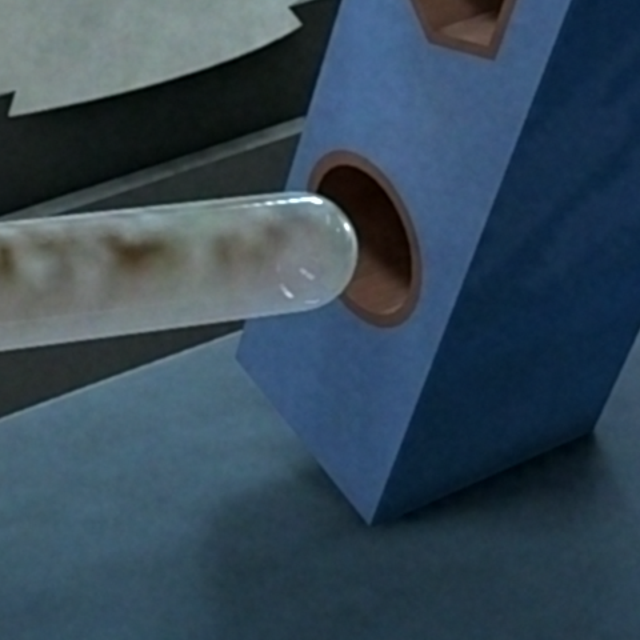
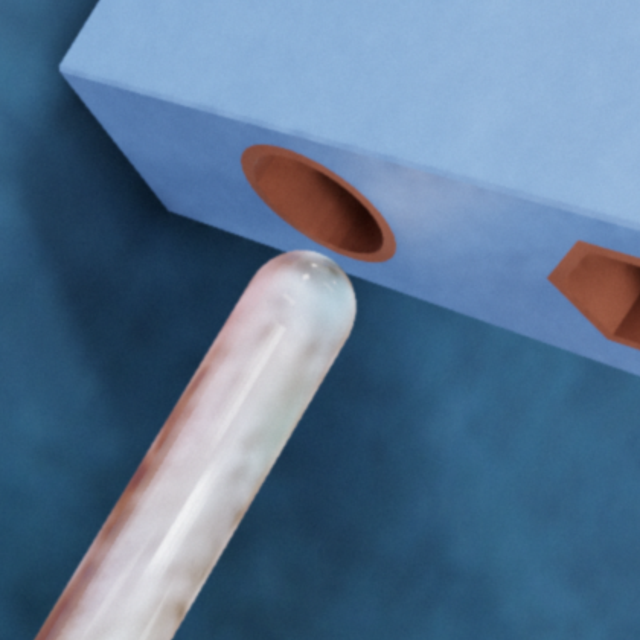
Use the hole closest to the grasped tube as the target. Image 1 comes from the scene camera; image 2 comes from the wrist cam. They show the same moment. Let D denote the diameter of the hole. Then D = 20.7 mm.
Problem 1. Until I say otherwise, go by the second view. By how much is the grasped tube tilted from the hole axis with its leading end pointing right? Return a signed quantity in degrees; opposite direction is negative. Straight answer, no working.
-1
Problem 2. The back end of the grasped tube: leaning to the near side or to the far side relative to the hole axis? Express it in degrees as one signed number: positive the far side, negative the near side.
-11
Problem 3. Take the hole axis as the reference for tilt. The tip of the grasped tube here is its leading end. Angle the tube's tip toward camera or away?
toward
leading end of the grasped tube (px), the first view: (346, 245)
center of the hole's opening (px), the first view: (362, 239)
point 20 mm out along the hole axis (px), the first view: (239, 285)
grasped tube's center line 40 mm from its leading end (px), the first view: (76, 277)
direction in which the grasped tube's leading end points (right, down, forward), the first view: [0.87, -0.09, 0.48]
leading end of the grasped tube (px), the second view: (325, 265)
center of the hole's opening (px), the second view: (317, 206)
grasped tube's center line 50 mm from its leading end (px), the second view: (142, 572)
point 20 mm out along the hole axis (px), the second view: (237, 331)
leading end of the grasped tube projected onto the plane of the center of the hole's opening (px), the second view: (349, 226)
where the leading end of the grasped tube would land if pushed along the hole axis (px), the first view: (382, 231)
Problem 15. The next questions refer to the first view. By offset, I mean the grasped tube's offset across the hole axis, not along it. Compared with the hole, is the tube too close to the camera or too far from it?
Too close
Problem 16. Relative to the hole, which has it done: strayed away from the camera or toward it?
toward
